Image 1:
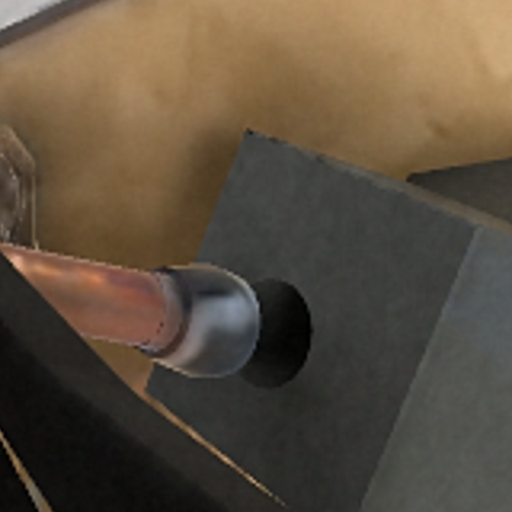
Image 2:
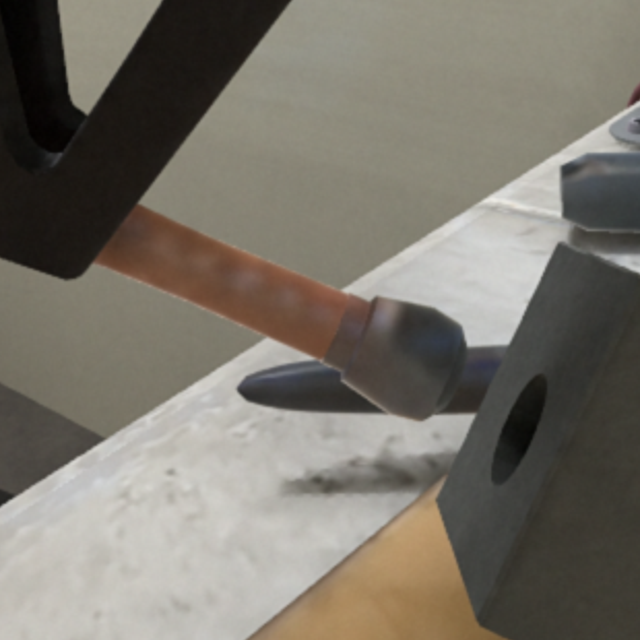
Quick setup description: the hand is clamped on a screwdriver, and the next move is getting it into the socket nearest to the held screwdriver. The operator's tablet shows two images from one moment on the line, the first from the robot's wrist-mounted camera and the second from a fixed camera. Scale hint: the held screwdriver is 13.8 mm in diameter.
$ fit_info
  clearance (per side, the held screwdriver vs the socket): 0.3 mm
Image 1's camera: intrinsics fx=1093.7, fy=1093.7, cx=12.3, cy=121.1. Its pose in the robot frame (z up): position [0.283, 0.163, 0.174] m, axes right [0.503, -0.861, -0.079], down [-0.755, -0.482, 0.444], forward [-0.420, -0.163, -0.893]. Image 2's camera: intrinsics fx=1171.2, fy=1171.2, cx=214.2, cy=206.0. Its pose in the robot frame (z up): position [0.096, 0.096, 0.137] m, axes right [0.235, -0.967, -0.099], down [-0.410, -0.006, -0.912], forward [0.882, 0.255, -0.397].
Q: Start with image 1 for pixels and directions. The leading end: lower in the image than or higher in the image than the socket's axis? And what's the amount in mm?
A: 0.0 mm
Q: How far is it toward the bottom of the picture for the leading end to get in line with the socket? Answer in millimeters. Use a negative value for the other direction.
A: 0.0
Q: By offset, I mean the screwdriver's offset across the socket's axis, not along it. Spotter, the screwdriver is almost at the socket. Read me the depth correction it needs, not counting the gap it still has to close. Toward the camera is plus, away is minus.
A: -2.4 mm
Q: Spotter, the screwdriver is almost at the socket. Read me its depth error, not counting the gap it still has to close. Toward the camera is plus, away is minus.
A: +2.4 mm
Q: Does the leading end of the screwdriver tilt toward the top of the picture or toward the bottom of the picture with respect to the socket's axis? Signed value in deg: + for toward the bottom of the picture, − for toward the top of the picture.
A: 0.0
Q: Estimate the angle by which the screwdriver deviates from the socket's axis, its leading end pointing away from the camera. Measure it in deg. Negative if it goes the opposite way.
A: -1.1
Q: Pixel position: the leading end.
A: (232, 326)
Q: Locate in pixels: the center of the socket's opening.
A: (268, 333)
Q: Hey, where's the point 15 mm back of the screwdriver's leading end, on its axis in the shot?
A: (143, 309)
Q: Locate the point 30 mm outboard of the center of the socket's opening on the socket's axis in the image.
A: (96, 300)
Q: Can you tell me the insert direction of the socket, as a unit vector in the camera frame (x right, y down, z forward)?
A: [0.81, 0.24, 0.54]
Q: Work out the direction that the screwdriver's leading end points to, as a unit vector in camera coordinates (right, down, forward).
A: [0.82, 0.23, 0.53]
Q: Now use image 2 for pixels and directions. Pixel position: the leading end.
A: (453, 378)
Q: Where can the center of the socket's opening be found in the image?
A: (518, 429)
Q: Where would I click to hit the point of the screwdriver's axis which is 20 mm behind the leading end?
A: (300, 312)
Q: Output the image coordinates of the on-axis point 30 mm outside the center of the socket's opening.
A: (289, 325)
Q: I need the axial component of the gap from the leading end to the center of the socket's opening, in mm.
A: 9.3
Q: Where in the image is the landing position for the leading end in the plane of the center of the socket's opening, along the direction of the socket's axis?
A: (525, 411)
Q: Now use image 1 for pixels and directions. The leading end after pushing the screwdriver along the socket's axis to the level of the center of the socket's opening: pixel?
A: (282, 335)
